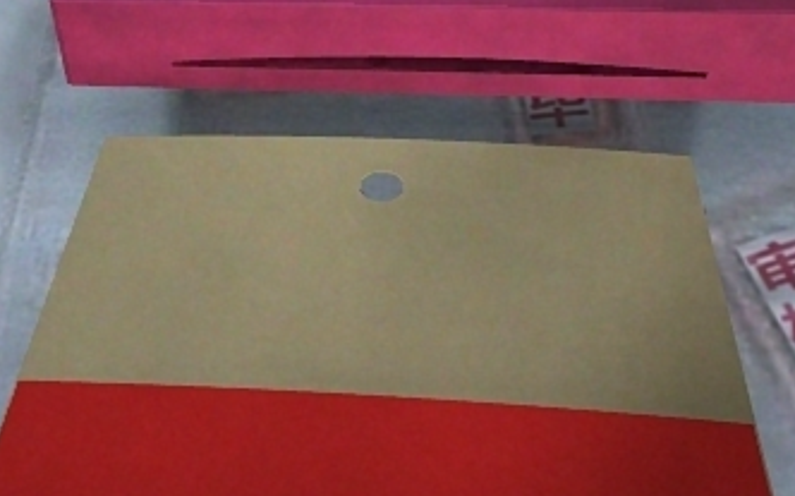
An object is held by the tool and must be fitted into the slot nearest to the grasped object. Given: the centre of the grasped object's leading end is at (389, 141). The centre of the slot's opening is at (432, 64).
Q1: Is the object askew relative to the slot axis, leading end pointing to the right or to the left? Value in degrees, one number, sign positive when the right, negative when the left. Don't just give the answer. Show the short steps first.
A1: Leading end at (389, 141)
30 mm back along its center line: (375, 345)
If it were straight, that would be at (379, 342)
The difference has a component of 4.6 px to the left
At about 10.21 px/mm, that's 4.6 / 10.21 = 0.5 mm
Its rear end leans asin(0.5 / 30) = 1° that way, so its leading end points to the right
=> 1
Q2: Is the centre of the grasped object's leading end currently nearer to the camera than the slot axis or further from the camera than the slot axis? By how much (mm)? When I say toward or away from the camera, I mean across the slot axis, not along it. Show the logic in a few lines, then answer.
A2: Leading end at (389, 141), slot at (432, 64)
Gap along the axis ≈ 17.6 mm
Pushed straight in, it lands at (393, 54)
Its miss has a component of 8.9 px nearer to the camera
Scale that way ≈ 6.09 px/mm
Offset = 8.9 / 6.09 = 1.5 mm
=> Nearer, 1.5 mm
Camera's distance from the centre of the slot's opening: 14.8 cm
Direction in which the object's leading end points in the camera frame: [0.11, -0.62, 0.77]
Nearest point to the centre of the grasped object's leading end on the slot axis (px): (432, 152)
